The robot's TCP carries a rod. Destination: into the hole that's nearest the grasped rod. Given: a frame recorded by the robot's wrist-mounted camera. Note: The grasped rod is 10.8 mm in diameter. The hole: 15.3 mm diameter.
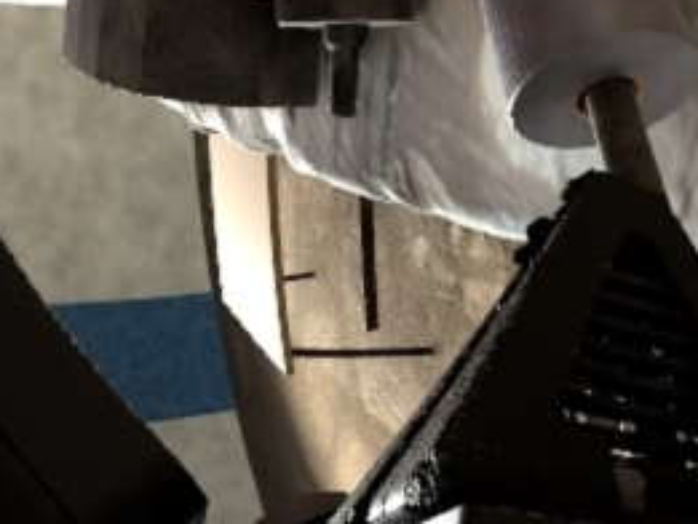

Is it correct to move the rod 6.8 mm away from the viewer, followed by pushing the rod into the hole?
No. Tilt the rod's rear end 3° to the right and 8° away from the viewer, pivoting on its leading end. Then make that move, and guide it straight in.
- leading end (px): [609, 94]
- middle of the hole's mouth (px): [608, 96]
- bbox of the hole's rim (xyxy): [576, 77, 639, 115]
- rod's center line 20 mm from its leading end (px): [630, 166]
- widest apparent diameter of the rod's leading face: 48 px
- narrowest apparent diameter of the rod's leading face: 30 px
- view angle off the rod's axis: 51°
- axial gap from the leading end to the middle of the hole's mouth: 3.6 mm
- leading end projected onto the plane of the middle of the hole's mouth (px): [604, 81]
